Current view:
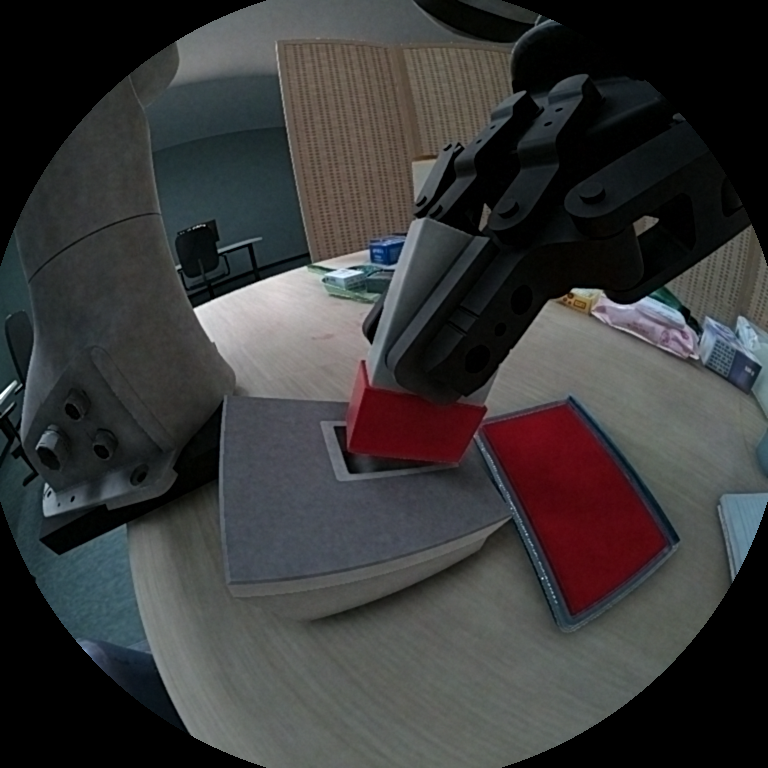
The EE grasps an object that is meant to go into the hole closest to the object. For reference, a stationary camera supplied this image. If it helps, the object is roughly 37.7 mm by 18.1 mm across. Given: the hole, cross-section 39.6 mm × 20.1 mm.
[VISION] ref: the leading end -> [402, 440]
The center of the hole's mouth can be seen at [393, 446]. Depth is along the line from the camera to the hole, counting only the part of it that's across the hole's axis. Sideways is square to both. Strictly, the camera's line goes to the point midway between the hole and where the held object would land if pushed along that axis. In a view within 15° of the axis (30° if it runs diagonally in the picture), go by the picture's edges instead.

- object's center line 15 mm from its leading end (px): [417, 403]
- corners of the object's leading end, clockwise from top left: [345, 416], [443, 430], [459, 463], [347, 452]
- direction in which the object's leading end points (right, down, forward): [-0.27, 0.86, 0.43]
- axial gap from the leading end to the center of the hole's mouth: 5.1 mm
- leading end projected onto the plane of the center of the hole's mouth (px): [396, 450]
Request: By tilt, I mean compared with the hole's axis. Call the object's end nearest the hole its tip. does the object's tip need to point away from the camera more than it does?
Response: yes
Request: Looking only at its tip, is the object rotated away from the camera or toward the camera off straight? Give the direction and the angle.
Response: Toward the camera, 4°
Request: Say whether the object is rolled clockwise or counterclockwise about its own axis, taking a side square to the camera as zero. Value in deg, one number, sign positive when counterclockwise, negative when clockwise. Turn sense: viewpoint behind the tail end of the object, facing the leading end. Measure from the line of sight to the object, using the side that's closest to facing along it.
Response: 25
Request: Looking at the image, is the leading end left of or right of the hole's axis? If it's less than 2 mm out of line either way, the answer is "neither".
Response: neither
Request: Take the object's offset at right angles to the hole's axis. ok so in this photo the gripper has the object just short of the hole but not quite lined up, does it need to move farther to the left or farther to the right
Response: farther to the left
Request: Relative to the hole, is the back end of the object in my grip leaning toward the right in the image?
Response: No
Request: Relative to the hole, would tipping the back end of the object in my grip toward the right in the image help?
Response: Yes
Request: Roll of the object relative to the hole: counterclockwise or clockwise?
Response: clockwise
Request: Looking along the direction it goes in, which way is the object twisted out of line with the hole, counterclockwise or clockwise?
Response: It's twisted 16° clockwise out of line.
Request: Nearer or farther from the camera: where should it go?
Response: farther
